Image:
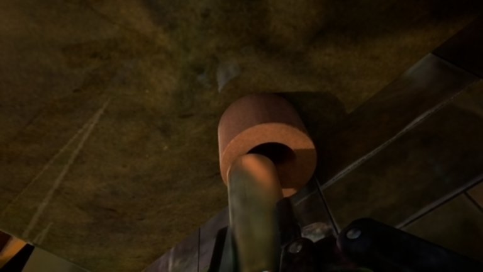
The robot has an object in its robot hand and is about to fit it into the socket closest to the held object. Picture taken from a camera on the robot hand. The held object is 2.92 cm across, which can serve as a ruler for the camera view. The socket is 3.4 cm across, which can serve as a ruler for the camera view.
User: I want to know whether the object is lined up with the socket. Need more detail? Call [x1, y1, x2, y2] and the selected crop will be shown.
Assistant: [170, 52, 390, 272]
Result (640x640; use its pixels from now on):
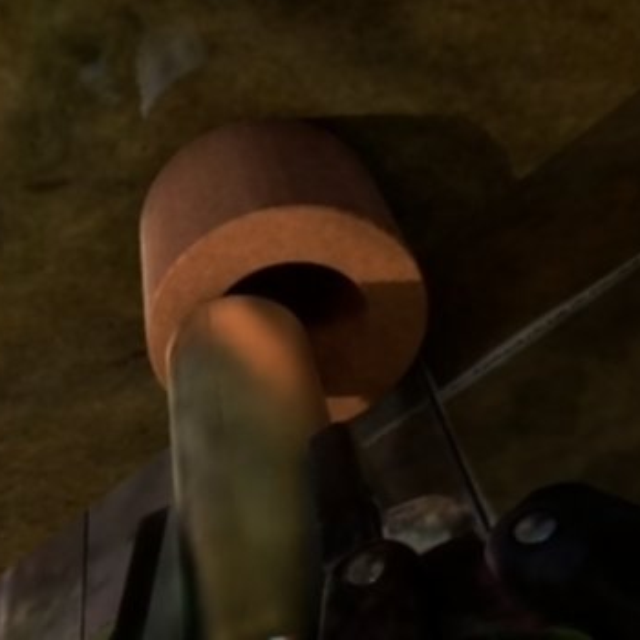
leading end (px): x=237, y=352
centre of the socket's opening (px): x=289, y=331
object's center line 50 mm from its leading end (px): x=270, y=544
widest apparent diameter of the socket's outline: 167 px
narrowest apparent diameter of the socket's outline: 131 px
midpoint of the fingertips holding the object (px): x=269, y=514
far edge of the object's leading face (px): x=251, y=406
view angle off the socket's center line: 38 deg
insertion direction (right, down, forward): [-0.09, -0.52, 0.85]
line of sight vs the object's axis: 37 deg
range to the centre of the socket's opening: 19.1 cm
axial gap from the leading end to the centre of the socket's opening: 1.4 mm
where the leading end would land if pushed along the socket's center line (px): x=236, y=348
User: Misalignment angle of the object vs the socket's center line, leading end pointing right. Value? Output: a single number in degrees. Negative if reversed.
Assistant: 1
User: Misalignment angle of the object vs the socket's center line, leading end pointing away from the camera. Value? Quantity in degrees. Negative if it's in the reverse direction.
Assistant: 2
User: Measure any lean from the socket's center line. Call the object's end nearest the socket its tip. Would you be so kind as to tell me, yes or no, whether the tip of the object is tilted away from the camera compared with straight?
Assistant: Yes
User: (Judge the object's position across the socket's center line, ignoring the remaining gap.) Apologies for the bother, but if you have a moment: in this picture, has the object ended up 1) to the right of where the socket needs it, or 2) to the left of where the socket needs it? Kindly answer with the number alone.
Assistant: 2
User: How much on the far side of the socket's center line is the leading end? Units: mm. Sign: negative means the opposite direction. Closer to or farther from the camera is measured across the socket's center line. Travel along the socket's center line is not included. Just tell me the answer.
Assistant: 1.1
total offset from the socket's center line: 11.3 mm
